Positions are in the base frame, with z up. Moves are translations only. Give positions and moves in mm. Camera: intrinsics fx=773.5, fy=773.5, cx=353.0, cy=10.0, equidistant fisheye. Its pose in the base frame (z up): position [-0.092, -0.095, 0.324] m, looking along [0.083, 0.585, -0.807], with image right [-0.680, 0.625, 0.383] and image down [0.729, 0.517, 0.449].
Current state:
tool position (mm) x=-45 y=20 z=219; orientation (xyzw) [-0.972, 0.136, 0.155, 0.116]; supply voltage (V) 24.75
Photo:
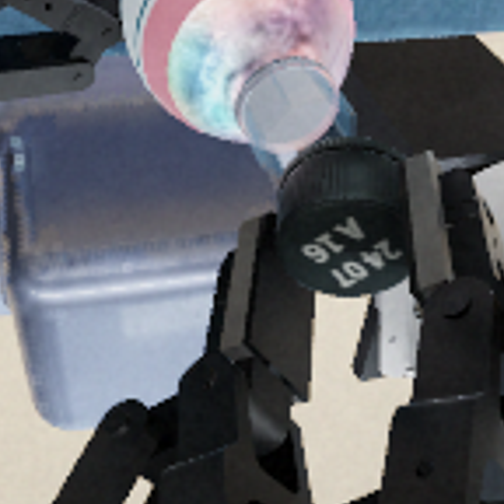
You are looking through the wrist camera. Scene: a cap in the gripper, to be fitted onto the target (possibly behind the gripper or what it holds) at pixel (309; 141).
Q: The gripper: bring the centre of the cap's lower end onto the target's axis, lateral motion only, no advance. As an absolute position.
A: x=-44 y=18 z=219
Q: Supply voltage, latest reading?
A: 24.75 V
